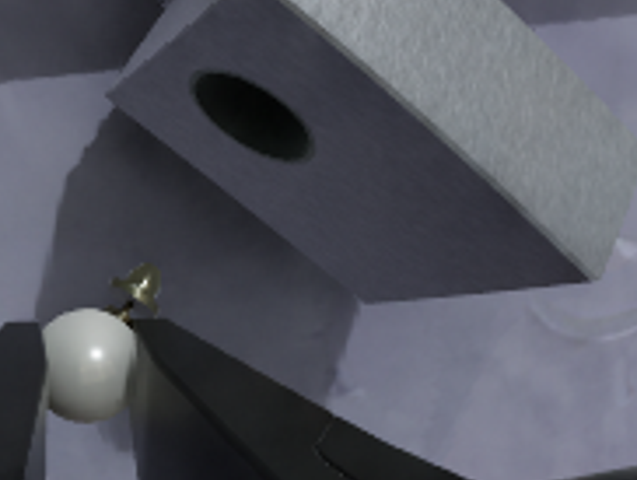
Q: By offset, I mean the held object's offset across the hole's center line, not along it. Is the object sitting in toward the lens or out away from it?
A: in

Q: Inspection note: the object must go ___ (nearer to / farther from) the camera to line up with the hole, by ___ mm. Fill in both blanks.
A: Farther from, 2.7 mm
